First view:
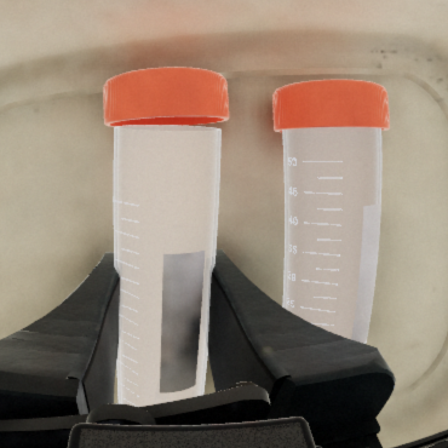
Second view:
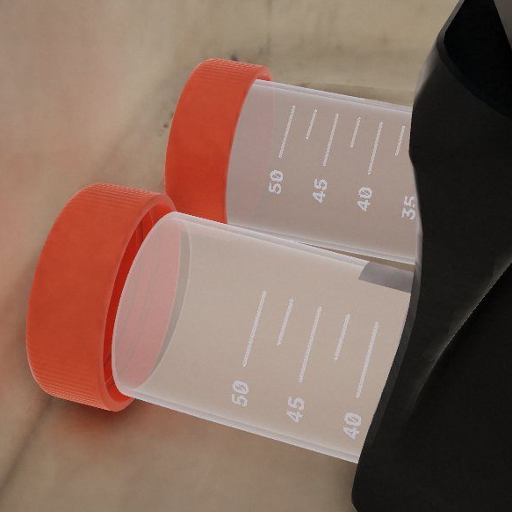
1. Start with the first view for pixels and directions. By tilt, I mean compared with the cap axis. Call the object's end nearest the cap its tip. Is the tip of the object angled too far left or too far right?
Too far right
